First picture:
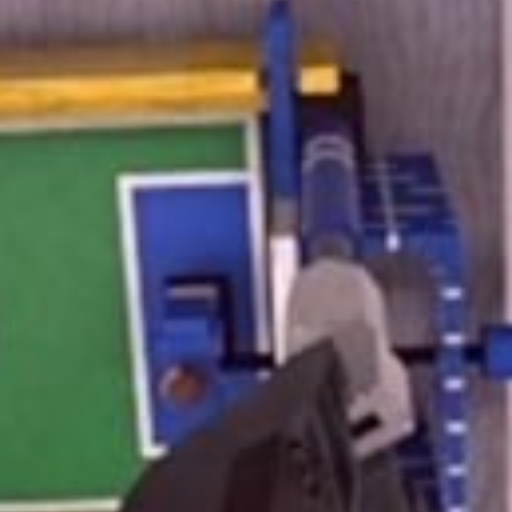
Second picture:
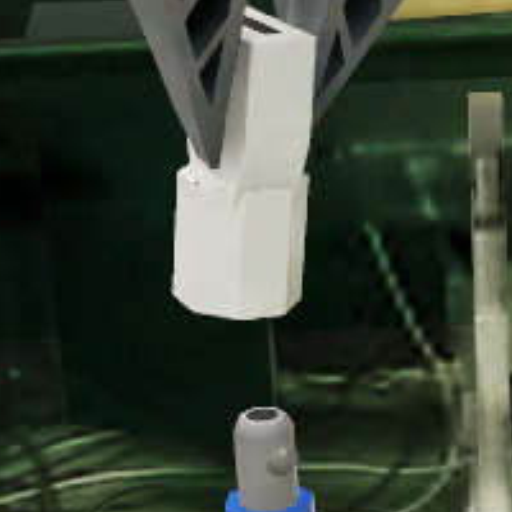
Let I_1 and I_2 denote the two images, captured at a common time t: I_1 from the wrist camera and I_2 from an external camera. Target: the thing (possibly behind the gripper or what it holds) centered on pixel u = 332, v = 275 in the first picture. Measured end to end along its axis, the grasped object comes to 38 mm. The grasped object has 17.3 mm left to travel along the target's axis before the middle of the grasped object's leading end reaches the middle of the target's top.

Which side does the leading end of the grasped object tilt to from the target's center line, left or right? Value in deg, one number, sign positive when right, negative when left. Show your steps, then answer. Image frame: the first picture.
Leading end at [332, 302]
10 mm back along its center line: [334, 333]
If it were straight, that would be at [333, 326]
The difference has a component of 0.5 px right
At about 6.02 px/mm, that's 0.5 / 6.02 = 0.1 mm
Its back end leans asin(0.1 / 10) = 1° that way, so its leading end points left
Answer: -1
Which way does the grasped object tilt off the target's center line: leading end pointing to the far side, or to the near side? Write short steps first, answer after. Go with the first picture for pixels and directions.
If it were straight, the grasped object would be seen about 24° from end-on
It's seen about 31° from end-on
Its back end leans 31 - 24 = 7° to the far side, so its leading end points to the near side
Answer: near side
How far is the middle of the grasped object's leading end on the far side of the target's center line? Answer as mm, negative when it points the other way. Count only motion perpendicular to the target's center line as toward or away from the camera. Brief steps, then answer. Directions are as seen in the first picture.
The first picture: leading end at [332, 302], target at [332, 275]
The second picture: leading end at [236, 298], target at [262, 414]
Let g be the gap along the axis, d the offset away from the first picture's camera, and s the offset to the right in the first picture
s ≈ -0.1 mm
In the first picture it looks 4.5 mm out along the axis: 0.38 g + 0.93 d = 4.5
In the second picture it looks 16.0 mm out along the axis: 0.92 g - 0.06 d + 0.39 s = 16.0
Solving: g = 17.3 mm, d = -2.2 mm
Answer: -2.2
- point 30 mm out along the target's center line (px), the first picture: [334, 346]
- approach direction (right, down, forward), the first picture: [0.01, -0.24, 0.97]
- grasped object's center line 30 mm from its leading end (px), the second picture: [247, 83]
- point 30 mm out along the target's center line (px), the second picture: [245, 208]
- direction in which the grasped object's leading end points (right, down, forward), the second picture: [-0.01, 0.94, 0.34]
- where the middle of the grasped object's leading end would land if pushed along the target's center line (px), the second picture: [246, 415]
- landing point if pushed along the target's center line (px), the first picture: [331, 264]
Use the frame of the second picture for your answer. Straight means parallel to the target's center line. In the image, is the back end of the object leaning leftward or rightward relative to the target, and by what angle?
Rightward, 7°
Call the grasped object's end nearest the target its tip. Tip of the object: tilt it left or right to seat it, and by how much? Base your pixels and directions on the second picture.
Right by 7°
